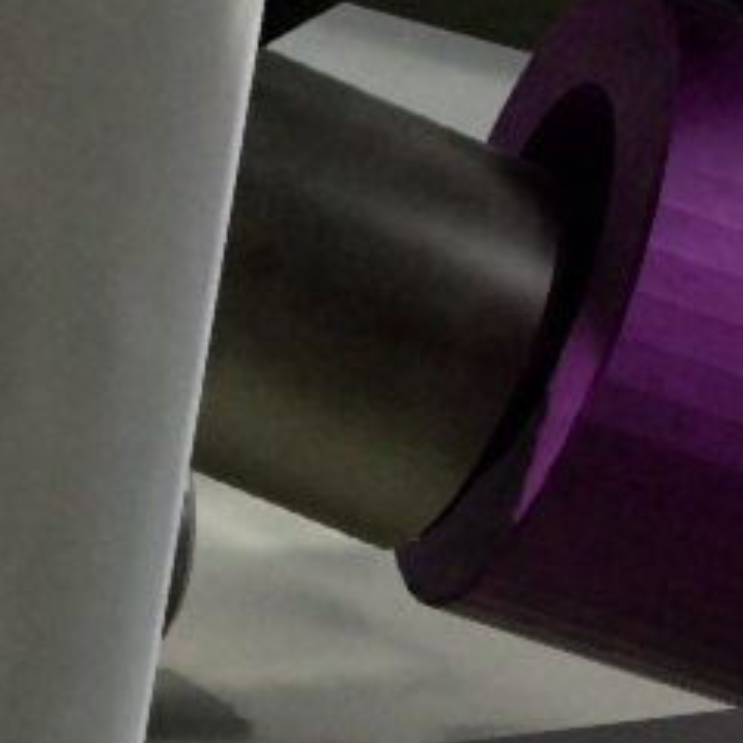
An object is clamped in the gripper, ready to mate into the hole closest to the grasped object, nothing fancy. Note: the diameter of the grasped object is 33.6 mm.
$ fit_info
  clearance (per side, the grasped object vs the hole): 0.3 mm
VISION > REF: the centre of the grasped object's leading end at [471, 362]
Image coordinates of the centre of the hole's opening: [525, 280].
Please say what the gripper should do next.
Swing the object's back end 4° toward the bottom of the picture, pivoting on its leading end. Shift the object 7.8 mm toward the top of the picture. Then guide it straight in.
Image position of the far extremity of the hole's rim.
[471, 263]
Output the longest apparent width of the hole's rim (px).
419
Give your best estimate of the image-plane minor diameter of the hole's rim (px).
117
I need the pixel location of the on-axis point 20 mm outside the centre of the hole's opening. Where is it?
[300, 203]
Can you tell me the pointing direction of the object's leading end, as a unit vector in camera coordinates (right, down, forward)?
[0.89, 0.38, 0.26]
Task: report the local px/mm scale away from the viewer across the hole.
3.4
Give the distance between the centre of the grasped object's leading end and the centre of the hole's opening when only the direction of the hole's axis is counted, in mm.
2.2
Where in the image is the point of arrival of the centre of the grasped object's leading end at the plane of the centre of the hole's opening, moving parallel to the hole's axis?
[495, 371]
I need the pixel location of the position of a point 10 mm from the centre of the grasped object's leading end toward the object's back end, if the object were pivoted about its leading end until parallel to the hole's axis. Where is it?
[358, 324]
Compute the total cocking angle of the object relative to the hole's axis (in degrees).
5
